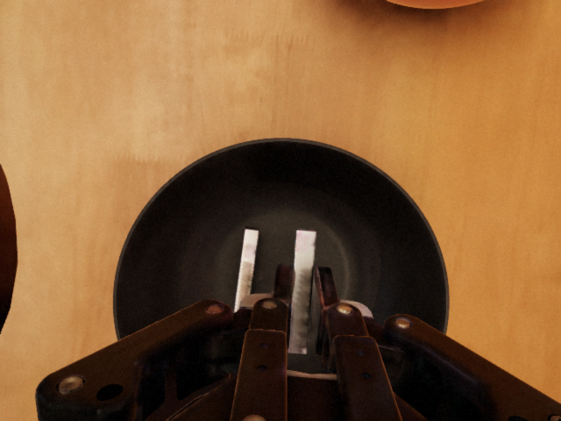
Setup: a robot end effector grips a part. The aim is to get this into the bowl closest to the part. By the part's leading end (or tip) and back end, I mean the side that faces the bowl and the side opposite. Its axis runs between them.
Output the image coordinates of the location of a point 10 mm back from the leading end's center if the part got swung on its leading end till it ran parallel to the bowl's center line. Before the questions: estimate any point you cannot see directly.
(302, 292)
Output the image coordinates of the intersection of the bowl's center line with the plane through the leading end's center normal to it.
(282, 311)
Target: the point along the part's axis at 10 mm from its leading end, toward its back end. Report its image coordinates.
(301, 291)
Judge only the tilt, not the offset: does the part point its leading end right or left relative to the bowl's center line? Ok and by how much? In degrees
1 degree right
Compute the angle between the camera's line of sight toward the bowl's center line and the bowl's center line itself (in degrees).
19
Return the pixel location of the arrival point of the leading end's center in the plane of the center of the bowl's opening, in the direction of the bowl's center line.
(300, 283)
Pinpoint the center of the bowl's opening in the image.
(282, 307)
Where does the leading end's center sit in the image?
(301, 286)
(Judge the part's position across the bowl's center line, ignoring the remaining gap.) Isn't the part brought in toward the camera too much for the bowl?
Yes
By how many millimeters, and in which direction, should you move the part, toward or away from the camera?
11.2 mm away from the camera
